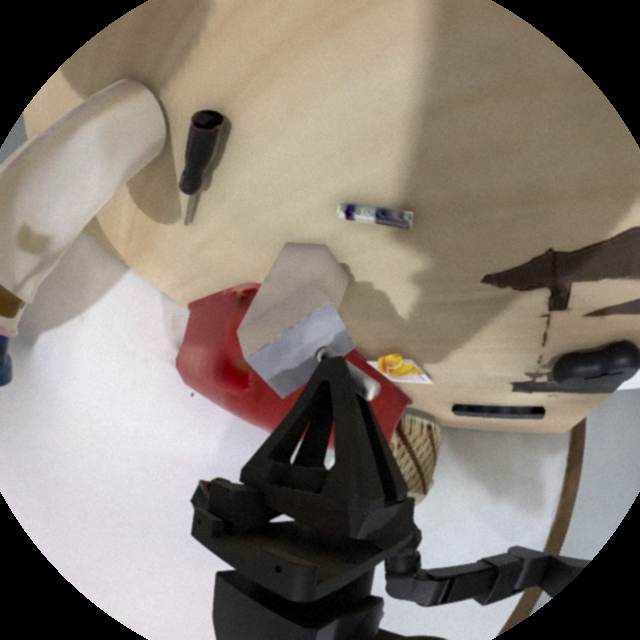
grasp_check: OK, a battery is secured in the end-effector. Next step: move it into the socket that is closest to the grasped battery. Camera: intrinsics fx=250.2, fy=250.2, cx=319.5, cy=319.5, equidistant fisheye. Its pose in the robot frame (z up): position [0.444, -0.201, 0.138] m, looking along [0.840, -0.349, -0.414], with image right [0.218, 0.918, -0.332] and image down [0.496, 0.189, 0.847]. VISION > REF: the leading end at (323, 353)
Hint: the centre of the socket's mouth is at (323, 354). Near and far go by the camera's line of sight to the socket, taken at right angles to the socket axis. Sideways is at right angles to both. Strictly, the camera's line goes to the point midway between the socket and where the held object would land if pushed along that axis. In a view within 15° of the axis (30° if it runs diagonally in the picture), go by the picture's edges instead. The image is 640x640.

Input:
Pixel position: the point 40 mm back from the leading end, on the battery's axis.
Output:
(368, 388)
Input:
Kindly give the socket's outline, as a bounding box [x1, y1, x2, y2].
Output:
[314, 345, 331, 362]
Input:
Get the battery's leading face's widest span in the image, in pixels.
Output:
17 px
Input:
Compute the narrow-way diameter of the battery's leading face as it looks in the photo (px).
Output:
12 px
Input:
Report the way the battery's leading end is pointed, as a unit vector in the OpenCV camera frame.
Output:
[-0.55, -0.34, 0.76]
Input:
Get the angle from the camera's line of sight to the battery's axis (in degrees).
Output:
45°
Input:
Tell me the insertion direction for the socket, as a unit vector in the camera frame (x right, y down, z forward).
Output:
[-0.41, -0.41, 0.82]
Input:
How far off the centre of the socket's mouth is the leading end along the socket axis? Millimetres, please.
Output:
0.4 mm
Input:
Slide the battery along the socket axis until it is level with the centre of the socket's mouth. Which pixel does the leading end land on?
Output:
(322, 353)
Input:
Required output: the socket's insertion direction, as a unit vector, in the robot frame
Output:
[0.39, -0.74, -0.55]
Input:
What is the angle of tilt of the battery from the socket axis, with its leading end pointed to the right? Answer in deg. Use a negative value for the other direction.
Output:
-10
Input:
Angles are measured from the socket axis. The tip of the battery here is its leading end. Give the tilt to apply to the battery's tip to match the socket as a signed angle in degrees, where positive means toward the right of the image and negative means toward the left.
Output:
+10°
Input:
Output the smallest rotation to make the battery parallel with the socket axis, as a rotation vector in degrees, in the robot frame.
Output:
[9, 2, 4]
